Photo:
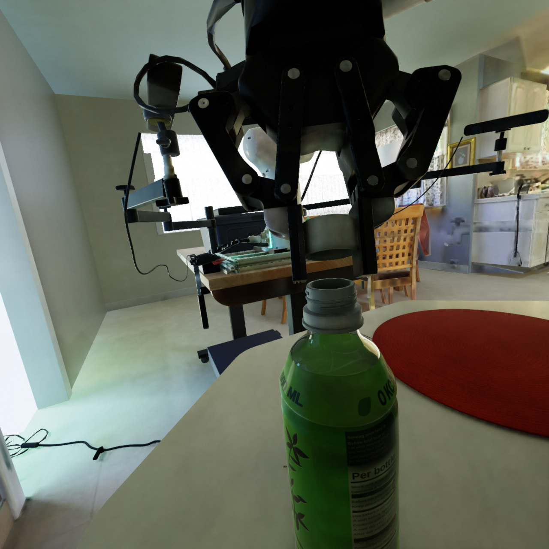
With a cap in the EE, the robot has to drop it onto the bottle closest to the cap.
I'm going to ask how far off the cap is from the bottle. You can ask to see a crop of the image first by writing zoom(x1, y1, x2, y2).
zoom(290, 190, 410, 310)
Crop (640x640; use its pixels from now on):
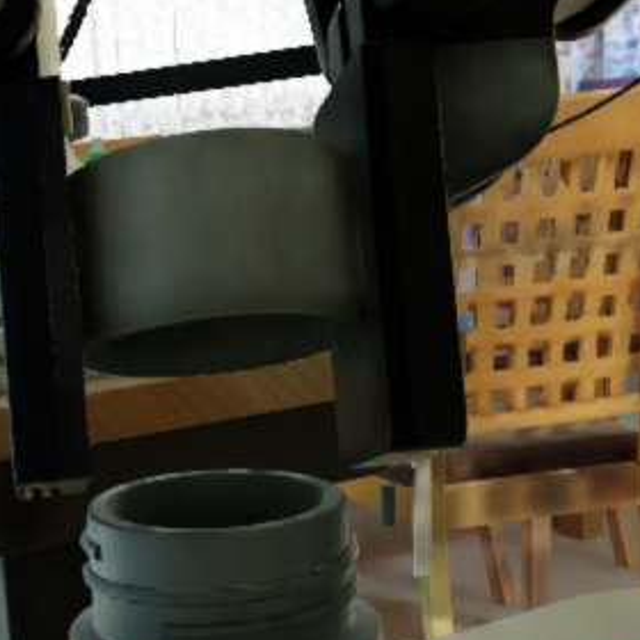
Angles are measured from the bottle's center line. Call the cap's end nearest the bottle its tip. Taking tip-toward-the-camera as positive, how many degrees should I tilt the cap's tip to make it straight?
-21 degrees
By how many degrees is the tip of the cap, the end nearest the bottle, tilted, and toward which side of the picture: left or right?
2° to the right
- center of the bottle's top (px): [214, 498]
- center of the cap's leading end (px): [215, 348]
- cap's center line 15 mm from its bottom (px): [200, 200]
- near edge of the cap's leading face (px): [211, 312]
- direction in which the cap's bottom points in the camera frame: [0.07, 0.99, -0.16]
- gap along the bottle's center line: 15.0 mm
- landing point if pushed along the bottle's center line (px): [223, 497]
